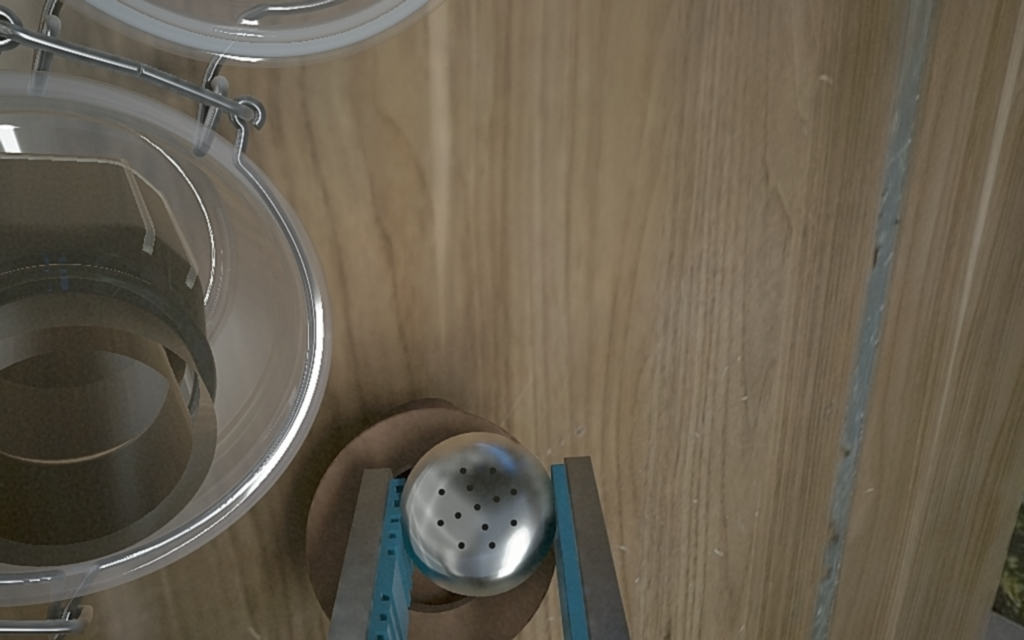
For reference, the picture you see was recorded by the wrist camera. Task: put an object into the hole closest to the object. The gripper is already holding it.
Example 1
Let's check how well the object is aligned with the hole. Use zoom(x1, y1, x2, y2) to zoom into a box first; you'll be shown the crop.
zoom(190, 180, 650, 640)
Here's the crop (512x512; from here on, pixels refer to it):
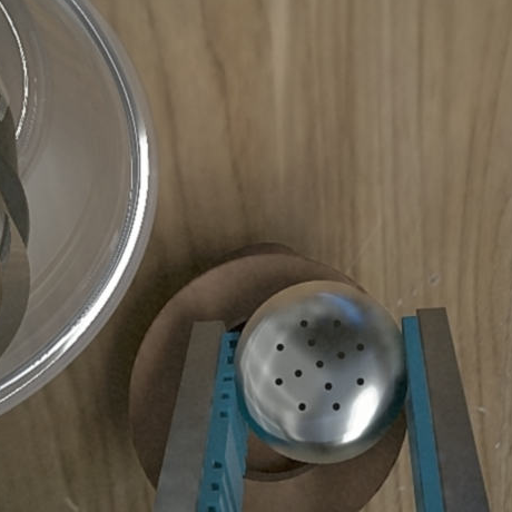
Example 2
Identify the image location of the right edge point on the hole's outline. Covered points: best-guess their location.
(352,394)
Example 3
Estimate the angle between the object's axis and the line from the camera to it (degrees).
6.6
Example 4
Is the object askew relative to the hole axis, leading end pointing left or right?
right
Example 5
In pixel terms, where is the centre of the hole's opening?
(270,394)
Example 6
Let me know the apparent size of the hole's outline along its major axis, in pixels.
172
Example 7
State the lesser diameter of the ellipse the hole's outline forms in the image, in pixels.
163
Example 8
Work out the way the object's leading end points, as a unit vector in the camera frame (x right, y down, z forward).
[0.00, 0.38, 0.93]
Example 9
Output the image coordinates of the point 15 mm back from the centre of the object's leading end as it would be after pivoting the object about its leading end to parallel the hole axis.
(324,378)
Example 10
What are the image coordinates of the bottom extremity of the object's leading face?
(322,463)
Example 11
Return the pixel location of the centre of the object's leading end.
(324,376)
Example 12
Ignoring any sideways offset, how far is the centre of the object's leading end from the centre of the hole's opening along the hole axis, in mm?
Unclear from nearly end-on: about 0 to 16 mm. A side view would settle it.
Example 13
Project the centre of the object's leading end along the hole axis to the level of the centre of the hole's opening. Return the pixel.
(324,376)
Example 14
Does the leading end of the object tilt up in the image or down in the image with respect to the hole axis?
down
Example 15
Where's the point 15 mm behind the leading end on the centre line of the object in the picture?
(321,367)
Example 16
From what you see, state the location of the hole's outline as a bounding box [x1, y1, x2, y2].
[188, 311, 351, 481]
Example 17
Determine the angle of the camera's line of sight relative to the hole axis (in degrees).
4.5
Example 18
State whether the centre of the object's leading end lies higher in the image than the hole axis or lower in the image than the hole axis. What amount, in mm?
3.8 mm higher
